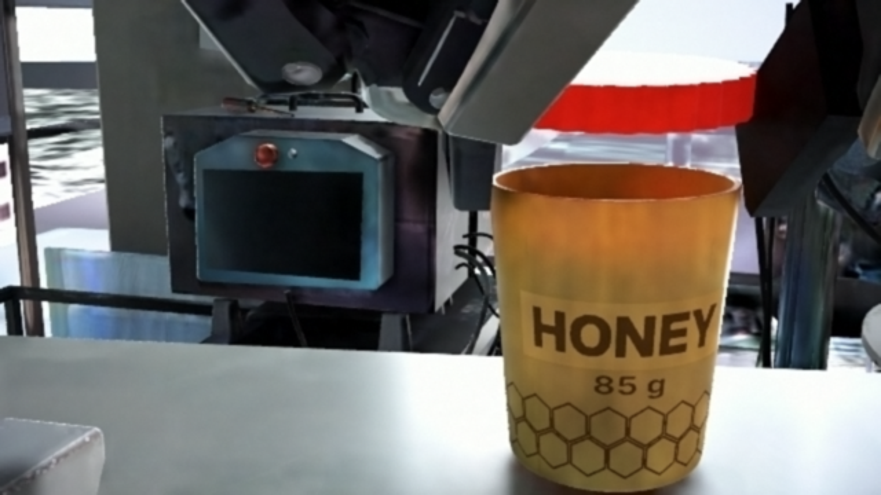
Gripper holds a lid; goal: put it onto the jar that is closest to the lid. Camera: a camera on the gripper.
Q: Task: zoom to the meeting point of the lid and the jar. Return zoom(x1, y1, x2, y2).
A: zoom(350, 0, 790, 440)
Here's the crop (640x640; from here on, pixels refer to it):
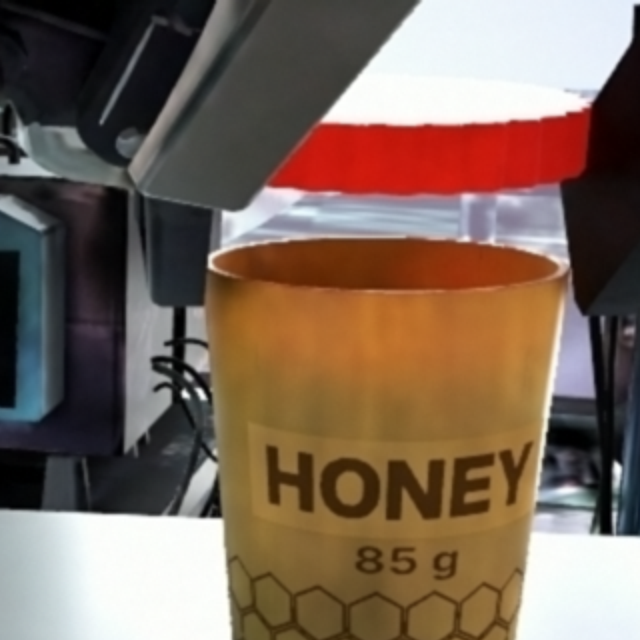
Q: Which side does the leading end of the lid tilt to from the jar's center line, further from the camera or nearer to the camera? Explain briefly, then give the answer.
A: If it were straight, the lid would be seen about 85° from end-on
It's seen about 81° from end-on
Its top leans 85 - 81 = 4° nearer to the camera, so its leading end points further from the camera
So: Further
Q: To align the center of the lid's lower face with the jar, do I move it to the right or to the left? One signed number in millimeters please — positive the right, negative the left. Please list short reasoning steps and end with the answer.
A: Leading end at [379, 158], jar at [381, 259]
Gap along the axis ≈ 12.2 mm
Pushed straight on, it lands at [376, 255]
Its miss has a component of 5.6 px to the left
Scale that way ≈ 8.04 px/mm
Offset = 5.6 / 8.04 = 0.7 mm
So: 0.7
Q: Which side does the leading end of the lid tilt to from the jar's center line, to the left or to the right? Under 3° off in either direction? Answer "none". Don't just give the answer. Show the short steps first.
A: Leading end at [379, 158]
10 mm back along its center line: [383, 77]
If it were straight, that would be at [382, 77]
The difference has a component of 0.8 px to the right
At about 8.22 px/mm, that's 0.8 / 8.22 = 0.1 mm
Its top leans asin(0.1 / 10) = 1° that way, so its leading end points to the left
So: none
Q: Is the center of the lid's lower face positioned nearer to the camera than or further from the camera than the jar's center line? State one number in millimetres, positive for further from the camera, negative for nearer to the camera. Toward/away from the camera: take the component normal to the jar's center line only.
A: 3.6
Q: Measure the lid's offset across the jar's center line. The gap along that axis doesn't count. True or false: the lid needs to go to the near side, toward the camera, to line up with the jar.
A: True
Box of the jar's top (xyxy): [200, 234, 571, 291]
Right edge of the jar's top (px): [570, 264]
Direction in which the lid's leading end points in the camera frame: [0.01, 0.95, 0.31]
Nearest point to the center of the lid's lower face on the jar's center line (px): [385, 161]
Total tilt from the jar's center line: 5°
